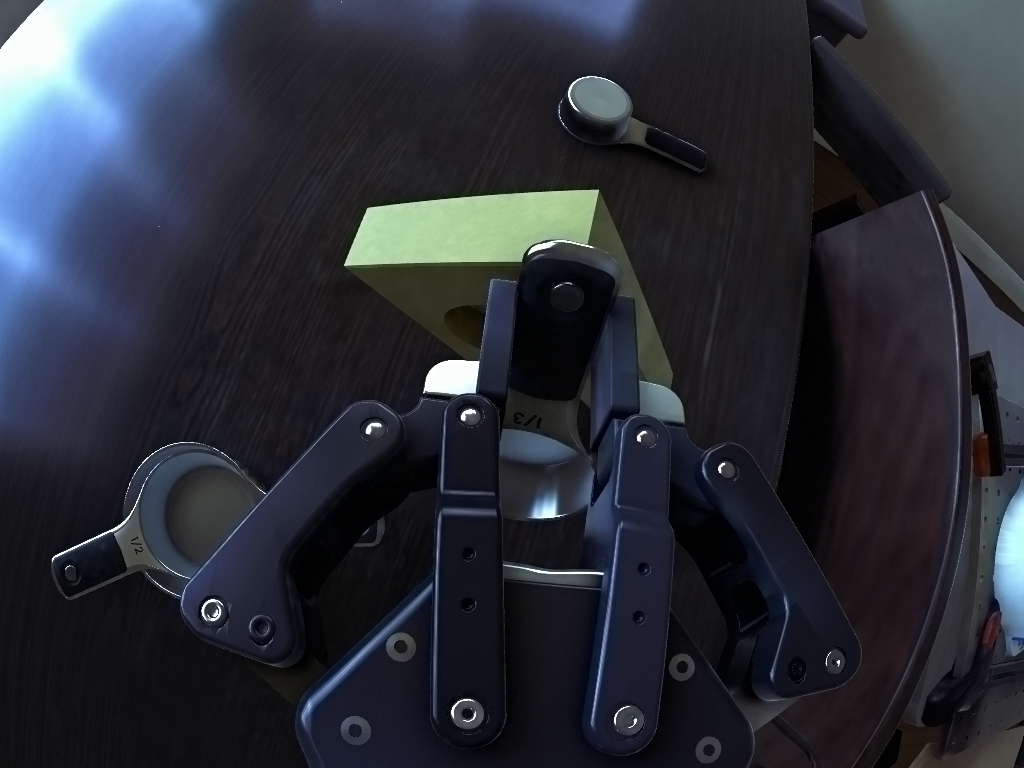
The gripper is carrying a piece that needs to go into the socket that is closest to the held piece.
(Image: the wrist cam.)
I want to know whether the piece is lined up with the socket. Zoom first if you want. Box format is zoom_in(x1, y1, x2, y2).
zoom_in(370, 230, 730, 590)
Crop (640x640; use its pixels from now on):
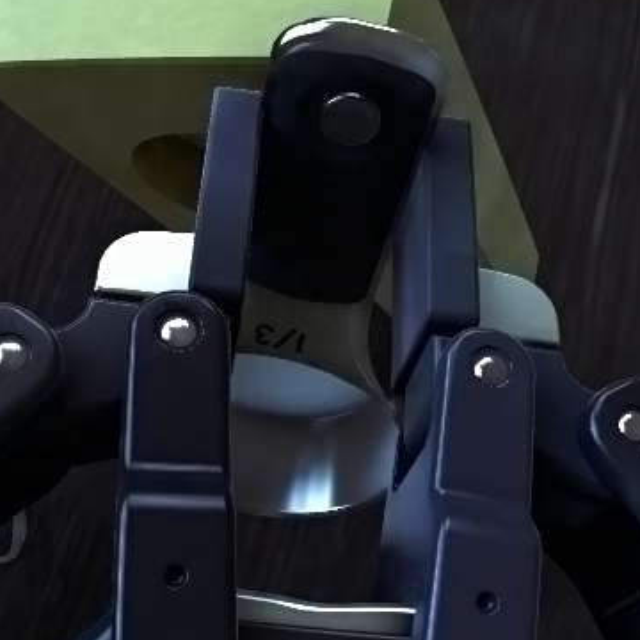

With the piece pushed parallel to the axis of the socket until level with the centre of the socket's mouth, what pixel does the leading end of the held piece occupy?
(312, 205)

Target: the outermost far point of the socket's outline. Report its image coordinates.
(253, 231)

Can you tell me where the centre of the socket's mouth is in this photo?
(259, 193)

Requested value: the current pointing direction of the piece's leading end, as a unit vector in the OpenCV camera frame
[0.17, -0.73, 0.67]

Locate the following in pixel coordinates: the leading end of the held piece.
(278, 342)

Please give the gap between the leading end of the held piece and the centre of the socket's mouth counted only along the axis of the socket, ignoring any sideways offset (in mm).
33.6 mm

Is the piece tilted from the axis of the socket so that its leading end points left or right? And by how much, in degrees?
left, 1°

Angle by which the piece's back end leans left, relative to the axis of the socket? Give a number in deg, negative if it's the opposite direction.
-1

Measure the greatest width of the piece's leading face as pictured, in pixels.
251 px

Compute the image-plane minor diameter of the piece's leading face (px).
155 px

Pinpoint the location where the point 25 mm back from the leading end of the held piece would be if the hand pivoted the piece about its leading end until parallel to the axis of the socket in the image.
(252, 449)

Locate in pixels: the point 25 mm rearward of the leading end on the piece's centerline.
(261, 434)

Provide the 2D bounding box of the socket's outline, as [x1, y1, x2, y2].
[130, 133, 392, 242]

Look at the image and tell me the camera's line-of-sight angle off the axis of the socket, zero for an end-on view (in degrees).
71°

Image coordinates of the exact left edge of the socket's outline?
(130, 161)

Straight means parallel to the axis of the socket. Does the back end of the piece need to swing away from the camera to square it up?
Yes

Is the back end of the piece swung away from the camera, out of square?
No
